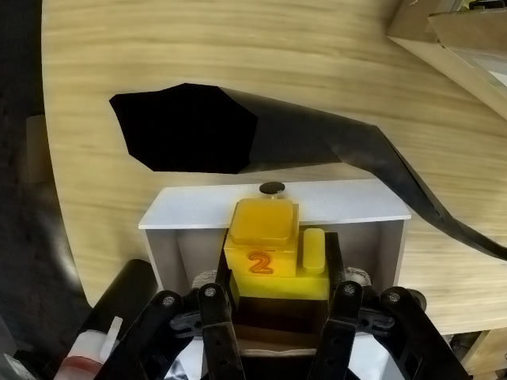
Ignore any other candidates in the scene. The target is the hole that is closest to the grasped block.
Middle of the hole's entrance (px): [278, 306]
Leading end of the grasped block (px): [283, 274]
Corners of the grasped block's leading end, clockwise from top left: [244, 251], [326, 254], [327, 300], [235, 296]
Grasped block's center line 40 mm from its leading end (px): [280, 222]
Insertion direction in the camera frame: [-0.23, 0.89, 0.39]
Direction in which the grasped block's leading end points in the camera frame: [0.02, 0.80, 0.59]
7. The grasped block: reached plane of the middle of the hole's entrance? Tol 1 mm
No
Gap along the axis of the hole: 15.0 mm
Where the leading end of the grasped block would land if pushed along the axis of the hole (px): [277, 294]
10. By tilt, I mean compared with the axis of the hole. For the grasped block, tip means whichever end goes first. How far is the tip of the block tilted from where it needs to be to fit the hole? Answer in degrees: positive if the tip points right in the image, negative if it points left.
+11.5°
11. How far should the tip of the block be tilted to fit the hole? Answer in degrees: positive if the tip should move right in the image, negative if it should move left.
-11.5°
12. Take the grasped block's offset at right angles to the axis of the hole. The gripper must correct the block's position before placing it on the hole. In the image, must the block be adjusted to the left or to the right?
To the right
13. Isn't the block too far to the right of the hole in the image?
No
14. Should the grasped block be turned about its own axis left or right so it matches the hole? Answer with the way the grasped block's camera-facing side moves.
Right
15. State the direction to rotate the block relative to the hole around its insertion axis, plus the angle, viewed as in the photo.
counterclockwise, 4.5°
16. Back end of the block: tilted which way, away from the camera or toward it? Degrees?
Toward the camera, 15.1°
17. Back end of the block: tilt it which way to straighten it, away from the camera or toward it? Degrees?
Away from the camera, 15.1°
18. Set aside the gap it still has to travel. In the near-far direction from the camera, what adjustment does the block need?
Move it nearer the camera.
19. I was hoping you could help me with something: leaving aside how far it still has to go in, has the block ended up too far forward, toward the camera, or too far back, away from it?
back
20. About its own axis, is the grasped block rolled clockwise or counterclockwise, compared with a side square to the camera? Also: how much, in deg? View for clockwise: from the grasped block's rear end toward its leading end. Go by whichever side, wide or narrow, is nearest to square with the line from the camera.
Clockwise, 7.2°
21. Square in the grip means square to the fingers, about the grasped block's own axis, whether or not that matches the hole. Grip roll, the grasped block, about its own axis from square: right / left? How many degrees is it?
Left, 3.8°
